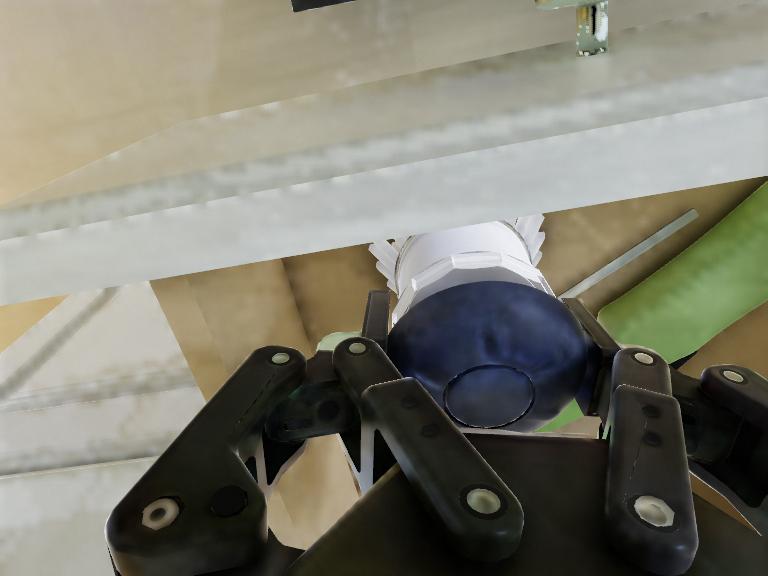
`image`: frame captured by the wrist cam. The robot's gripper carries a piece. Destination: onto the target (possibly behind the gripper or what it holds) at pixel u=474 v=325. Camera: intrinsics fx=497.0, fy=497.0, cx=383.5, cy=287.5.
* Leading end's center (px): x=481, y=363
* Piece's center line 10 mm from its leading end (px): x=486, y=388
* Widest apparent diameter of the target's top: 166 px
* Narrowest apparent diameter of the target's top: 135 px
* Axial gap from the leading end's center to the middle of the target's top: 15.3 mm
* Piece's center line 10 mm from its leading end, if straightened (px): x=486, y=385
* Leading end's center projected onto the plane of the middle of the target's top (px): x=475, y=334
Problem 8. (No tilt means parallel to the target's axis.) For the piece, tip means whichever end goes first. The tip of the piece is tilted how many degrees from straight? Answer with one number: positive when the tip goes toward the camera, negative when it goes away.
+6°
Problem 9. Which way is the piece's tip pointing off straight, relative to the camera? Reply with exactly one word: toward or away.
toward
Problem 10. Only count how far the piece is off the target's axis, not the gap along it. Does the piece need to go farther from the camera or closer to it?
Closer to the camera, by 3.4 mm.
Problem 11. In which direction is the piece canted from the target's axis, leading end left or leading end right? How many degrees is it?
1° right
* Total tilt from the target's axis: 7°
